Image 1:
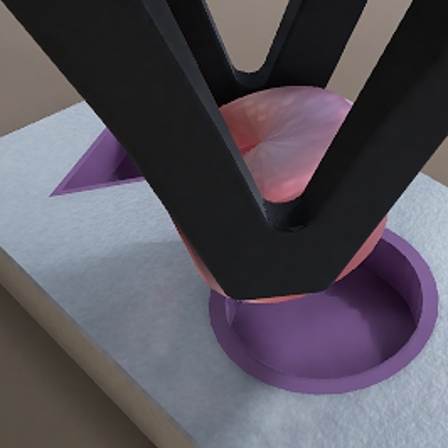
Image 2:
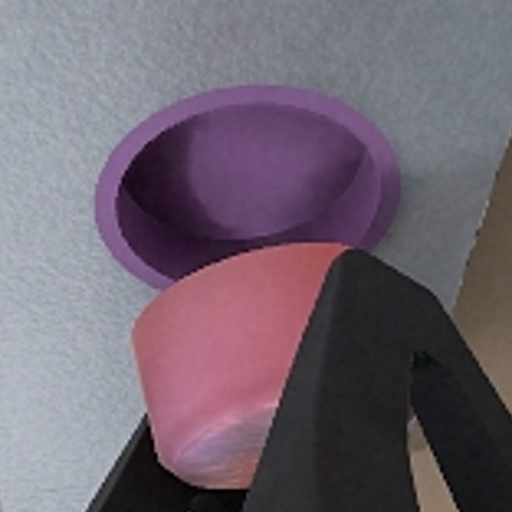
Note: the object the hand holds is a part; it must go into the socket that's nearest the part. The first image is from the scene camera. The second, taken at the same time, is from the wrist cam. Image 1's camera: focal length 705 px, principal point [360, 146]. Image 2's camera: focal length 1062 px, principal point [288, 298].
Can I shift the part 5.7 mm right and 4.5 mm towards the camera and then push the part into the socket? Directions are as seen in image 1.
No. Swing the part's back end 15.4° right, pivoting on its leading end. Then make that move, and push it straight in.
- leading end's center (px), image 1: [291, 223]
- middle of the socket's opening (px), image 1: [325, 293]
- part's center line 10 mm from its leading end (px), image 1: [273, 177]
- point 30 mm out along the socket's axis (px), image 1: [329, 153]
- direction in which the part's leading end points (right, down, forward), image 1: [0.22, 0.77, 0.59]
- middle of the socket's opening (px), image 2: [249, 206]
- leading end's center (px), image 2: [260, 314]
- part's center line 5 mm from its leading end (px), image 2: [271, 349]
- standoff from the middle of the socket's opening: 11.9 mm
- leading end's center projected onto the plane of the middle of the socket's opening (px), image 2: [250, 245]
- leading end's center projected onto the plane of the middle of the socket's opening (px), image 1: [292, 273]

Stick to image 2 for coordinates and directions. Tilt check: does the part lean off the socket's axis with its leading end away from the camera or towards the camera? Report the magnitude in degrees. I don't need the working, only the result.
13.5° towards

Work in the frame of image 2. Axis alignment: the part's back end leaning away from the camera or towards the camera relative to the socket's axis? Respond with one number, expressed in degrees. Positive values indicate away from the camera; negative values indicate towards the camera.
13.5
